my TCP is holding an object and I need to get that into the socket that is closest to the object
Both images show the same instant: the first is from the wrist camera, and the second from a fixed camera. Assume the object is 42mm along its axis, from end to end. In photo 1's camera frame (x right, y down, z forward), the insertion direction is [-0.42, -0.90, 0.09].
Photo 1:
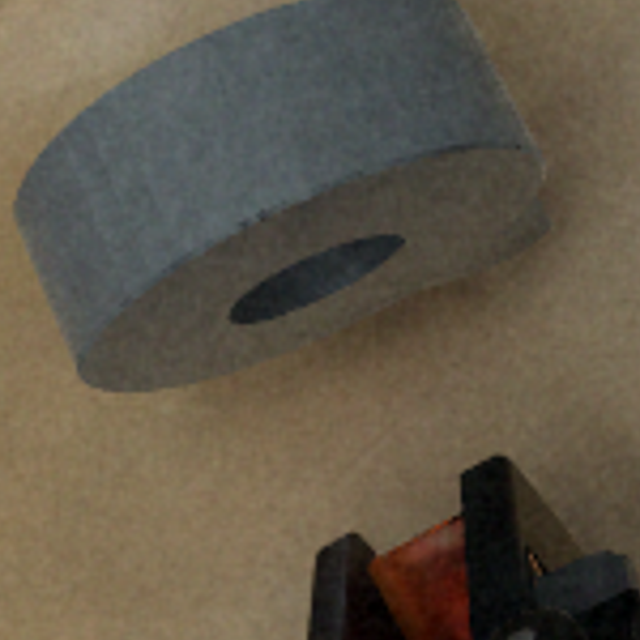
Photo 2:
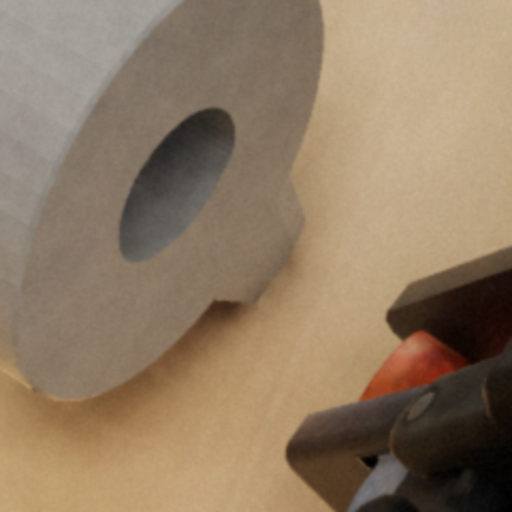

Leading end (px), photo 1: [432, 528]
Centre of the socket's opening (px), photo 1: [317, 279]
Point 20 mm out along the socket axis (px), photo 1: [382, 421]
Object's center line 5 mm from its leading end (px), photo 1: [449, 561]
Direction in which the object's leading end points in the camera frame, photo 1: [-0.47, -0.88, -0.03]
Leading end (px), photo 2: [381, 389]
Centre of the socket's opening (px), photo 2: [178, 183]
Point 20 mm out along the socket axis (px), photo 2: [306, 257]
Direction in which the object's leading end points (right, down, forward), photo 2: [-0.77, -0.50, 0.39]
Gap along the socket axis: 33.5 mm
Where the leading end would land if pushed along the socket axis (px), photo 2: [169, 263]
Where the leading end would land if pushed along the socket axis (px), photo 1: [328, 303]
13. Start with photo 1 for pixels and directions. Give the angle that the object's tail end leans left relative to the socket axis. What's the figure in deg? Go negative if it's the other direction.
-3
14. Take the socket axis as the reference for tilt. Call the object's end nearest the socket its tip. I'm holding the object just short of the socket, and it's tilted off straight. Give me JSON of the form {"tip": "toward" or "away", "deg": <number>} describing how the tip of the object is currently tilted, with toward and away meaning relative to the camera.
{"tip": "toward", "deg": 7}
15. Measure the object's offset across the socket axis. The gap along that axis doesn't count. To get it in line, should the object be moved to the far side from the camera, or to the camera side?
To the camera side, 14.1 mm.
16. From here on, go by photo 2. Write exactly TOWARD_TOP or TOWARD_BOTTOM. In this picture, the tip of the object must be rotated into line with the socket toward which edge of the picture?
TOWARD_BOTTOM
